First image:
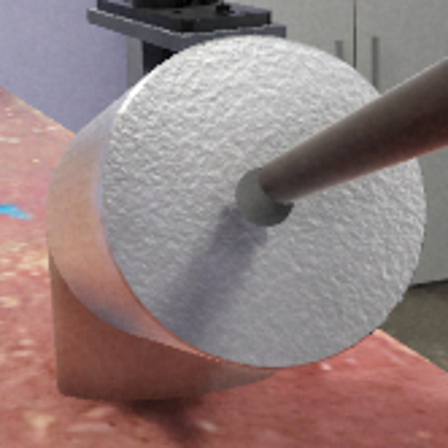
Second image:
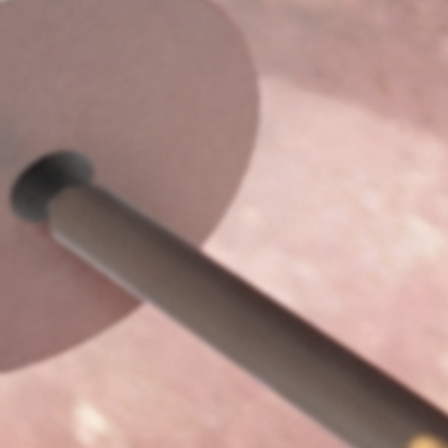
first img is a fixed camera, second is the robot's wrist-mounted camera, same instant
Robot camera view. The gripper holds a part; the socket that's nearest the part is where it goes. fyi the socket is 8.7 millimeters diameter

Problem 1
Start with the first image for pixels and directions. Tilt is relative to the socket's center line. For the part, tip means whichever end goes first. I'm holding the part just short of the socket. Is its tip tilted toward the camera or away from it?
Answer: Toward the camera.

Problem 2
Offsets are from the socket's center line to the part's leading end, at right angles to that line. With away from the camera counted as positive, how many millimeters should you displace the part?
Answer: -1 mm

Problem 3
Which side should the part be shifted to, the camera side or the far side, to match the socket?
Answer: The camera side, 1 mm.

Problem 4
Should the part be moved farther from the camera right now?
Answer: No

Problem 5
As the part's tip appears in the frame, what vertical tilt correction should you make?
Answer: Tip tilted up

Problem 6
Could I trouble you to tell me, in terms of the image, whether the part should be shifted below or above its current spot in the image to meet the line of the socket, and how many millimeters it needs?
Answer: Below, 2 mm

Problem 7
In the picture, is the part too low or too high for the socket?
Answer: It's too high in the picture.
